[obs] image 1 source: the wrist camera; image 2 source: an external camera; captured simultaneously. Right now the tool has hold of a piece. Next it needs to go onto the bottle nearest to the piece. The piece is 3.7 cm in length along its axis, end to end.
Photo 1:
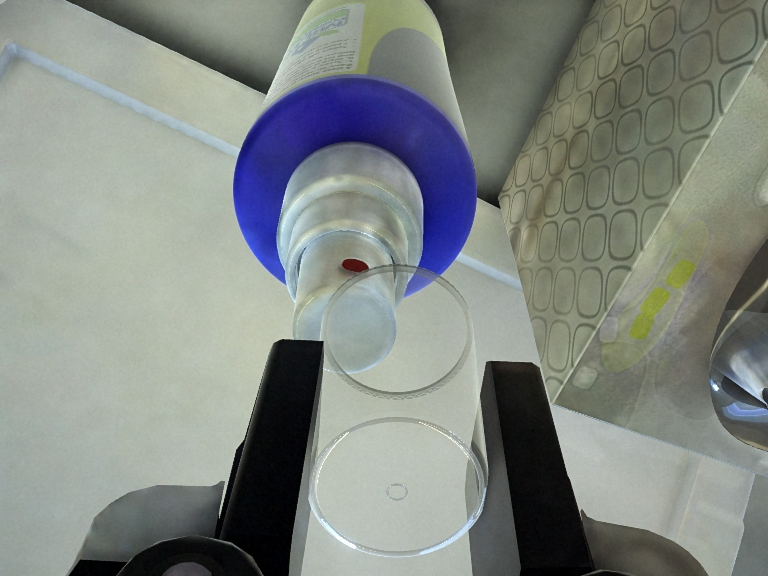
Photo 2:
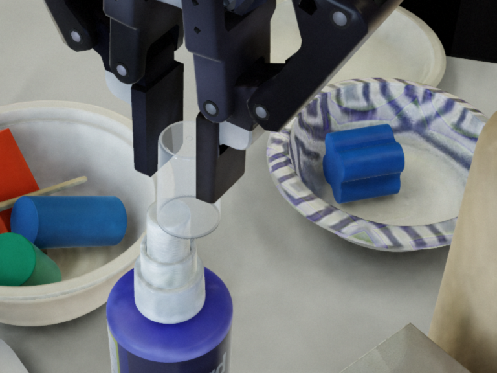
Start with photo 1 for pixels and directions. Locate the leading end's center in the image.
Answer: [396, 332]
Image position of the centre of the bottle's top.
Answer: [343, 332]
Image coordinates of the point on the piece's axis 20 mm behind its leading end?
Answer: [396, 407]
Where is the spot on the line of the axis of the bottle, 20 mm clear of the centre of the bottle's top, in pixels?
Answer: [336, 410]
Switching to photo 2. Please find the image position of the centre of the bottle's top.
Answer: [168, 212]
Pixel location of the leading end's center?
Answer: [188, 217]
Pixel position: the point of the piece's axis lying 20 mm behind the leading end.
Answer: [189, 175]
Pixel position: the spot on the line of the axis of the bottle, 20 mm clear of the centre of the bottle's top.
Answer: [167, 171]
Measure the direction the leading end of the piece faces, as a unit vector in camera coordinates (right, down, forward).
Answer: [-0.05, 0.74, 0.67]
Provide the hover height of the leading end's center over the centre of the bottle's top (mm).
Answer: 1
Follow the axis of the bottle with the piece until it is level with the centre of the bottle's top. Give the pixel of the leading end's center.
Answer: [188, 218]
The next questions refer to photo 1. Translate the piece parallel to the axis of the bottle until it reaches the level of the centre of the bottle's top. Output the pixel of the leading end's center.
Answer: [396, 329]
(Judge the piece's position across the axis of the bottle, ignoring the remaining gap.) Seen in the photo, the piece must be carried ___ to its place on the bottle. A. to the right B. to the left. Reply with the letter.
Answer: B
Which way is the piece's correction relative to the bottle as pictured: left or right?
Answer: Left
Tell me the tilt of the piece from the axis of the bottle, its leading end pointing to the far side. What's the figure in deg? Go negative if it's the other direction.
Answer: 2
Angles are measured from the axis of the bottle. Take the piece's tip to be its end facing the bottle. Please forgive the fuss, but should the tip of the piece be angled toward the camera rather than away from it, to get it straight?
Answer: Yes
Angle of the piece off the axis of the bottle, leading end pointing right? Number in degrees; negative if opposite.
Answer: 0
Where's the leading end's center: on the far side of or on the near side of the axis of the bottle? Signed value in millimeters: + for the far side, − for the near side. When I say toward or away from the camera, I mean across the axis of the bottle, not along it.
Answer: -1
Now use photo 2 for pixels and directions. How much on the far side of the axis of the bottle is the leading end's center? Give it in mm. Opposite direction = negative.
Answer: -4
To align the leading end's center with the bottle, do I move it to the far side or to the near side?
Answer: far side
